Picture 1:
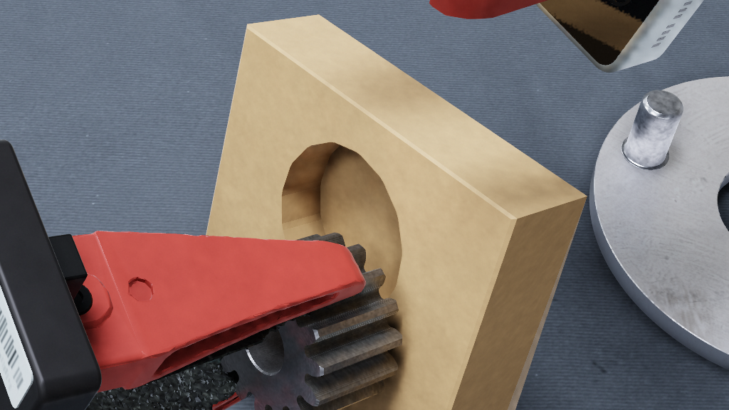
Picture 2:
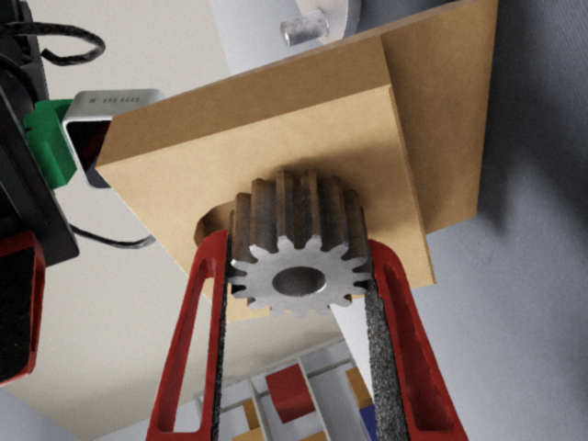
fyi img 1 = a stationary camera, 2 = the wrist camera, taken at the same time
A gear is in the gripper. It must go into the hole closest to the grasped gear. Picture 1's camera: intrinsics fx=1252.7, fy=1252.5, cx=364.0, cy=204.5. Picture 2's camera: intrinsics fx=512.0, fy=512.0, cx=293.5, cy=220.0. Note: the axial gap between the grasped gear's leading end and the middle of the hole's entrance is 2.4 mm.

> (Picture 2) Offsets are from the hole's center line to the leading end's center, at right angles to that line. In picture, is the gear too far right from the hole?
Yes
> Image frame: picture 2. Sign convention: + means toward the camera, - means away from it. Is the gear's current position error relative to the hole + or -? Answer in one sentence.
The error is +.
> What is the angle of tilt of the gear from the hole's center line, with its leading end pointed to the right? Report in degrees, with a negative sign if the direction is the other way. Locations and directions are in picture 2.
-1
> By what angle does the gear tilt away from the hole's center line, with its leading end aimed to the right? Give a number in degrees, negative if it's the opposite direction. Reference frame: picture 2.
-1
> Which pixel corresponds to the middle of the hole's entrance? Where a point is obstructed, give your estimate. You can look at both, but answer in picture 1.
x=338, y=230
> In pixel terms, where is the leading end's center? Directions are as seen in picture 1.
x=344, y=314
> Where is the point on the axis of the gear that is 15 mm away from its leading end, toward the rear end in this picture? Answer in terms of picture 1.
x=297, y=330
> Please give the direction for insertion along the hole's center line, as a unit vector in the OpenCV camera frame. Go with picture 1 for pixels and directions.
[0.73, -0.20, 0.66]
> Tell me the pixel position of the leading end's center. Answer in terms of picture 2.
x=296, y=215
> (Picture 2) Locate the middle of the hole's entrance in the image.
x=258, y=241
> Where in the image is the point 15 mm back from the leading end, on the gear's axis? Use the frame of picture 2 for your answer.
x=298, y=253
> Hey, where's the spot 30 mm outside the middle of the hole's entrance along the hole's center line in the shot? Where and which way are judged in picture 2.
x=255, y=317
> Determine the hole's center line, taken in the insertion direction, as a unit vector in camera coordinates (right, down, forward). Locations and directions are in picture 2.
[-0.01, -0.75, 0.66]
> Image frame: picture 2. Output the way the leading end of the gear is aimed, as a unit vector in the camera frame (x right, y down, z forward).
[-0.03, -0.76, 0.65]
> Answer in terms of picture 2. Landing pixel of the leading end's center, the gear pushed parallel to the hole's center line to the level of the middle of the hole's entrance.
x=296, y=209
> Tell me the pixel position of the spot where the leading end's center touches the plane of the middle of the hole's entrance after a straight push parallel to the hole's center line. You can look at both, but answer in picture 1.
x=351, y=312
